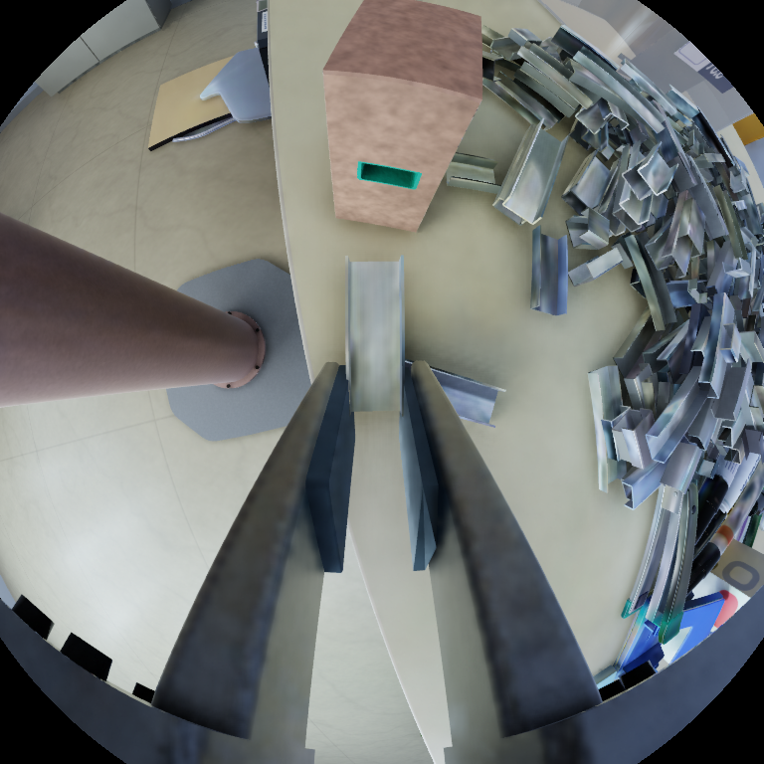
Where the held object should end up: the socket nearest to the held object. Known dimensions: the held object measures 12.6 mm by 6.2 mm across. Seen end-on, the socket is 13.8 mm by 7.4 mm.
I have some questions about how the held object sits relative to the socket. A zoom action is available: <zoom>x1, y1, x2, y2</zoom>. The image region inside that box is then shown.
<zoom>110, 20, 550, 460</zoom>
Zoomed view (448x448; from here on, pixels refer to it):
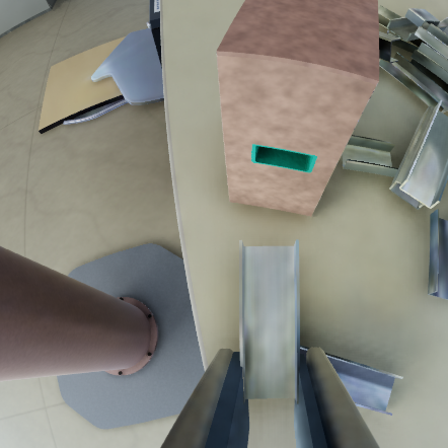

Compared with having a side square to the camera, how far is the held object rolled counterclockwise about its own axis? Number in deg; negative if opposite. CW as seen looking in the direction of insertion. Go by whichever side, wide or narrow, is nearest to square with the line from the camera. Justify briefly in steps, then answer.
Across its leading end, its midline runs from [240, 243] to [297, 243]
Square to the camera, that would run from [240, 243] to [297, 243]
So it's rolled about 0°
Answer: 0

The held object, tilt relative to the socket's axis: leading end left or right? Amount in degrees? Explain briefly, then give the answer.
Leading end at [269, 243]
30 mm back along its center line: [270, 378]
If it were straight, that would be at [245, 377]
The difference has a component of 25.2 px right
At about 4.62 px/mm, that's 25.2 / 4.62 = 5.5 mm
Its back end leans asin(5.5 / 30) = 11° that way, so its leading end points left
Answer: left, 11 deg

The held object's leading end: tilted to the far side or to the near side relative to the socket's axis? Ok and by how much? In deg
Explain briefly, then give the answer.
If it were straight, the held object would be seen about 70° from end-on
It's seen about 75° from end-on
Its back end leans 75 - 70 = 5° to the far side, so its leading end points to the near side
Answer: near side, 5 deg

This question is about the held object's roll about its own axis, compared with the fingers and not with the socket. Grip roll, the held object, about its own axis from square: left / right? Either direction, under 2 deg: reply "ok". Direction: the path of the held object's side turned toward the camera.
ok

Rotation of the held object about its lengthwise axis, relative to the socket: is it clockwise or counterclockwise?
counterclockwise

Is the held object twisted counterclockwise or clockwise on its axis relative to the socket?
counterclockwise
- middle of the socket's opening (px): [283, 158]
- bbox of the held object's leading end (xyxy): [239, 239, 298, 247]
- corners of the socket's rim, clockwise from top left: [255, 145], [313, 156], [308, 171], [254, 162]
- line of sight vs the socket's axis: 55 deg
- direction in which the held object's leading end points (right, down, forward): [-0.01, -0.99, -0.12]
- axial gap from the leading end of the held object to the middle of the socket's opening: 23.7 mm
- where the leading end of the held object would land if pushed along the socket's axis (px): [285, 158]
